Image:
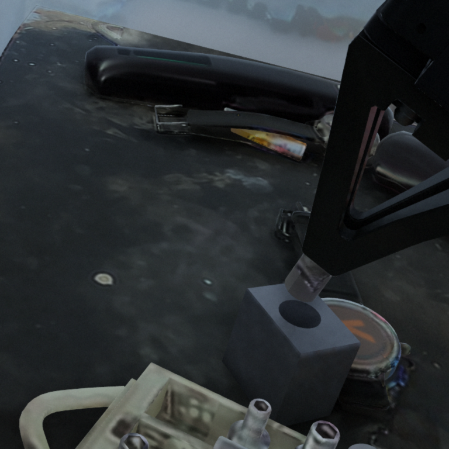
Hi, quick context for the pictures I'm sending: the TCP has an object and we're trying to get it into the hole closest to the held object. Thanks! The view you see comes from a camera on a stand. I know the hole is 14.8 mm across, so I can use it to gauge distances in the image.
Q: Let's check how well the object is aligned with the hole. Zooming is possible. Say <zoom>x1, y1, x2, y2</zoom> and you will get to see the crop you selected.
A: <zoom>240, 230, 350, 340</zoom>
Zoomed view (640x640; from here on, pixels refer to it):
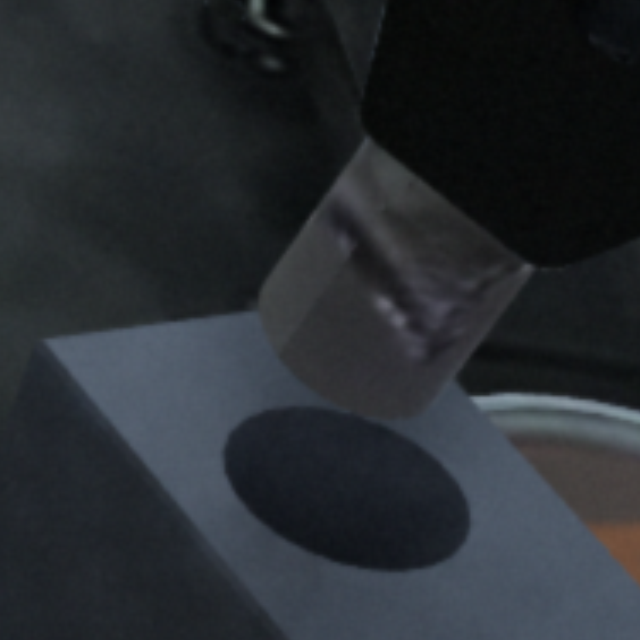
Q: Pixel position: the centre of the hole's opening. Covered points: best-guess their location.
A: (347, 487)
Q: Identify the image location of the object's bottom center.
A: (345, 348)
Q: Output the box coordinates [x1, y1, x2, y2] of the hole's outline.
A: [222, 406, 471, 571]
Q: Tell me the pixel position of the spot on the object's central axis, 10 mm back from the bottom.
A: (431, 229)
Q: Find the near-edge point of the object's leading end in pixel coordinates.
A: (323, 403)
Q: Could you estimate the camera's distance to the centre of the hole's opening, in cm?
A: 30.0 cm
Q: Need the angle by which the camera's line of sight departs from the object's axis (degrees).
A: 57°
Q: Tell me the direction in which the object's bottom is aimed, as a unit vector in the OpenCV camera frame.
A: [-0.45, 0.72, 0.53]
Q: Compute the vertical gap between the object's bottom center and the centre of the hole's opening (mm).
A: 5.4 mm
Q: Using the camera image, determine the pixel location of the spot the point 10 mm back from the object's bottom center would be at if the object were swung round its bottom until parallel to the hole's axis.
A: (396, 211)
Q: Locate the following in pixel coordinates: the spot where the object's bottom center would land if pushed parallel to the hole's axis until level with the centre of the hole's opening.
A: (317, 420)
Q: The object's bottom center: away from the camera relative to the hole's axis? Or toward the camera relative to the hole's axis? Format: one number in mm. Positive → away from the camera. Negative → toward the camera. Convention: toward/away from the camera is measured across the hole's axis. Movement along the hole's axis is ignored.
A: 5.4
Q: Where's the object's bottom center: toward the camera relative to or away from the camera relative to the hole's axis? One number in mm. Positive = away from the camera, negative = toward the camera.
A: 5.4
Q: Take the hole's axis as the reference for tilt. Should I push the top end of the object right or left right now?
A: Left
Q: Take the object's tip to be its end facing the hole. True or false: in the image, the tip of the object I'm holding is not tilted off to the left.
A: False
